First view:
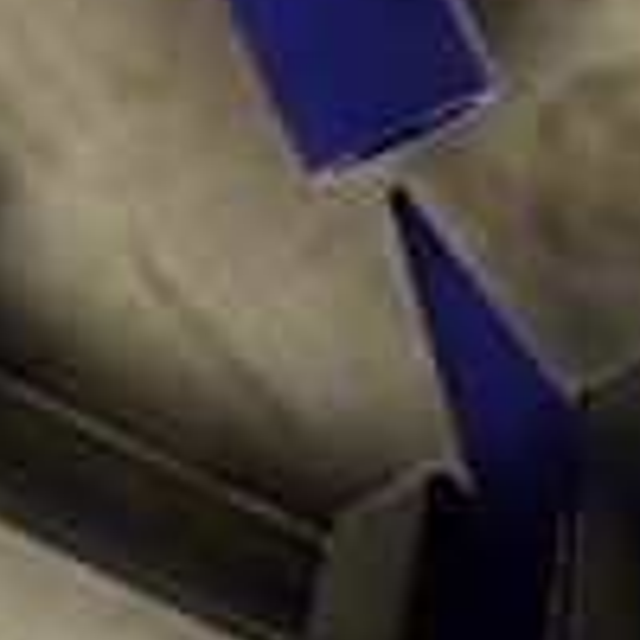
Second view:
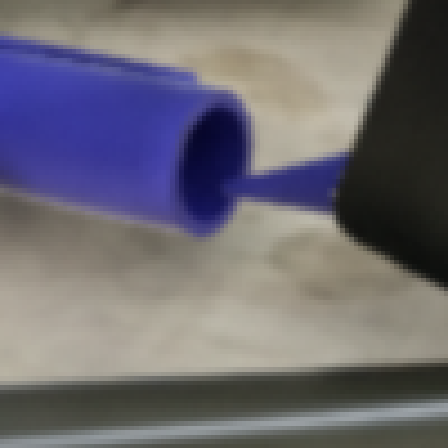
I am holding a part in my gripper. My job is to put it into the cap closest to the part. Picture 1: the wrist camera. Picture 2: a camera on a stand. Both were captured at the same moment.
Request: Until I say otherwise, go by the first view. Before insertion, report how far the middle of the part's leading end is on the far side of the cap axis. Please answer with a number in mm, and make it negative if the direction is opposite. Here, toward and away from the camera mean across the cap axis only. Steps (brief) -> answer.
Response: The first view: leading end at (393, 189), cap at (404, 136)
The second view: leading end at (222, 189), cap at (213, 163)
Let g be the gap along the axis, d the offset away from the first view's camera, and s the offset to the right in the first view
s ≈ -1.8 mm
In the first view it looks 2.4 mm out along the axis: 1.0 g + 0.07 d = 2.4
In the second view it looks 1.8 mm across the axis (down is positive): 0.99 d - 0.11 s = 1.8
Solving: g = 2.3 mm, d = 1.6 mm
Answer: 1.6

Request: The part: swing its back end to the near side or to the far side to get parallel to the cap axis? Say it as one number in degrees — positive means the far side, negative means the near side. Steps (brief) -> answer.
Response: If it were straight, the part would be seen about 87° from end-on
It's seen about 76° from end-on
Its back end leans 87 - 76 = 11° to the near side, so its leading end points to the far side
Answer: 11

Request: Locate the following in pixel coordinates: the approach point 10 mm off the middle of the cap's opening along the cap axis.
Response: (486, 301)

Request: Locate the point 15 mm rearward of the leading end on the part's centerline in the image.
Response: (518, 432)

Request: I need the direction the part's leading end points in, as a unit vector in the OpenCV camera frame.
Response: [-0.46, -0.82, 0.35]

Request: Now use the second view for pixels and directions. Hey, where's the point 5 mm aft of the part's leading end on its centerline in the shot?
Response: (280, 187)

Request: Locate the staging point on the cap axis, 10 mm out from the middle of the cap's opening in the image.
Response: (325, 186)

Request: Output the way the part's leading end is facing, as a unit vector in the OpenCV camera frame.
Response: [-0.94, 0.02, 0.33]

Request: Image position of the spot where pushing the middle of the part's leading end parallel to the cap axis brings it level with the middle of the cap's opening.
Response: (197, 183)

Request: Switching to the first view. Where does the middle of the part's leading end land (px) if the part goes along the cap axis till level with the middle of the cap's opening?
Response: (375, 152)

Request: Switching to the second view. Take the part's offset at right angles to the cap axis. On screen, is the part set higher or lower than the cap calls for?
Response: lower

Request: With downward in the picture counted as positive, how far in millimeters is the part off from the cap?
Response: +1.8 mm
